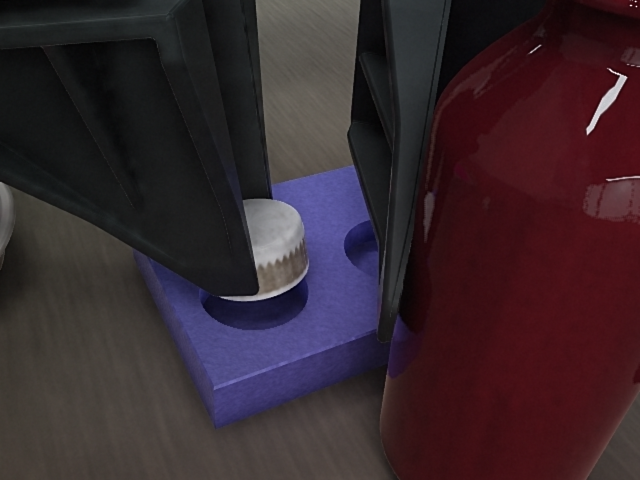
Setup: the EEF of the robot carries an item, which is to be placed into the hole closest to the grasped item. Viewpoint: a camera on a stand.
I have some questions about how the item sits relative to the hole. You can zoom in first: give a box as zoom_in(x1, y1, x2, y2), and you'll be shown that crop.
zoom_in(150, 160, 360, 370)
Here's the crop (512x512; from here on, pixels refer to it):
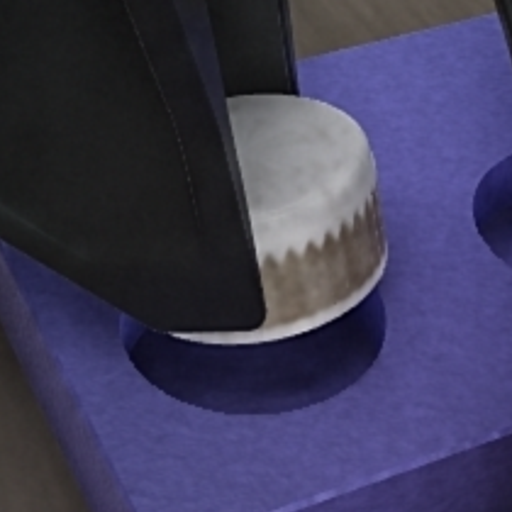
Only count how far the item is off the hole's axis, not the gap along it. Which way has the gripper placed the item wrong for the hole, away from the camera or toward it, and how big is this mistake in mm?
Away from the camera, 2.5 mm.
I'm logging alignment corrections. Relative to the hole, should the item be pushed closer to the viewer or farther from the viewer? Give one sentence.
It should be pushed closer to the viewer.
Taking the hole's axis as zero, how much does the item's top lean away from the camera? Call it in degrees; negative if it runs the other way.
7
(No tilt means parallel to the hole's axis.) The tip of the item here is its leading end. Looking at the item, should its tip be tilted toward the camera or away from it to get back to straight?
away
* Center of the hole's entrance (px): (254, 318)
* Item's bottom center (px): (257, 265)
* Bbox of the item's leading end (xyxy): [127, 195, 387, 346]
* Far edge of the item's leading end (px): (259, 196)
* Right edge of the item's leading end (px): (387, 249)
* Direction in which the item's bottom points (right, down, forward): [0.09, 0.84, 0.53]
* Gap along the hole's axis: 5.9 mm
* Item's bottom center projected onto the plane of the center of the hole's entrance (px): (257, 303)
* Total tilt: 11 degrees
